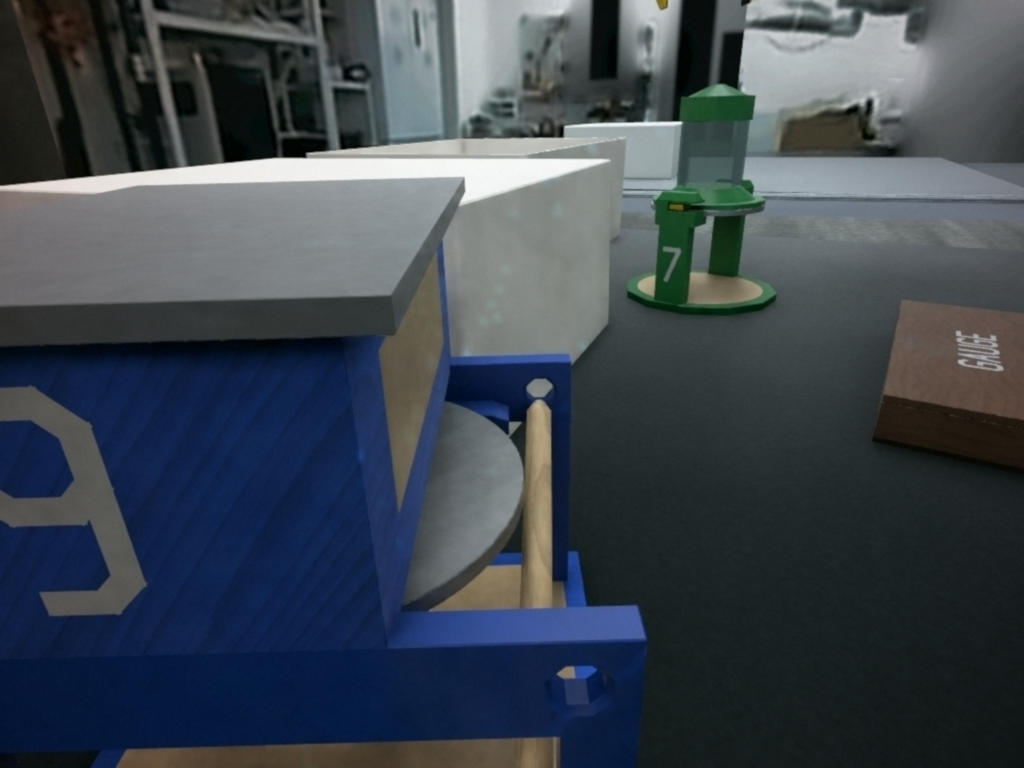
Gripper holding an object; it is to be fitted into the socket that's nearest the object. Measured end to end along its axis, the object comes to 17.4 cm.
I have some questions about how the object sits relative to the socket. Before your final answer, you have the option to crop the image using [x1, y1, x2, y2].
[460, 340, 590, 470]
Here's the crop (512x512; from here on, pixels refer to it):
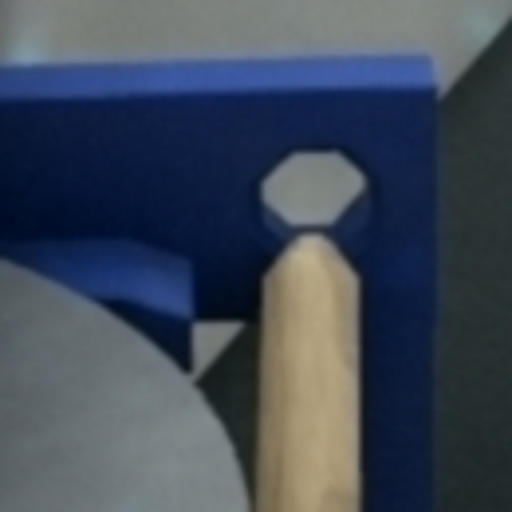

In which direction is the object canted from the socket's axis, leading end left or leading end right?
right

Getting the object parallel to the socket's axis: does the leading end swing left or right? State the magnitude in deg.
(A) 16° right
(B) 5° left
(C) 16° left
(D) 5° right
B

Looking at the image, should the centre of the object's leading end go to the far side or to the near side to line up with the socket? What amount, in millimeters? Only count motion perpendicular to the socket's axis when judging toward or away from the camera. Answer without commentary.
near side, 3 mm

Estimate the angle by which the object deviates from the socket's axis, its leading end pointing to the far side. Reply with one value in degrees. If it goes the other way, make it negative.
-14

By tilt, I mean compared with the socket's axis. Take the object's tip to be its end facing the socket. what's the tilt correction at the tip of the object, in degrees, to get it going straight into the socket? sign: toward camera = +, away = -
-14°
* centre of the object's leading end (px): (311, 247)
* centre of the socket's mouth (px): (316, 206)
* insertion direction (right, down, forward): [-0.01, -0.42, 0.91]
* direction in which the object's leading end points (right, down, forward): [0.04, -0.63, 0.78]
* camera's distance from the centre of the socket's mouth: 21.2 cm
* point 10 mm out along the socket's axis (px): (323, 257)
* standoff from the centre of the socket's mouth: 3 mm
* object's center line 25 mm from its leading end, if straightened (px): (328, 388)
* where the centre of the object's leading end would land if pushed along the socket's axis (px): (310, 234)
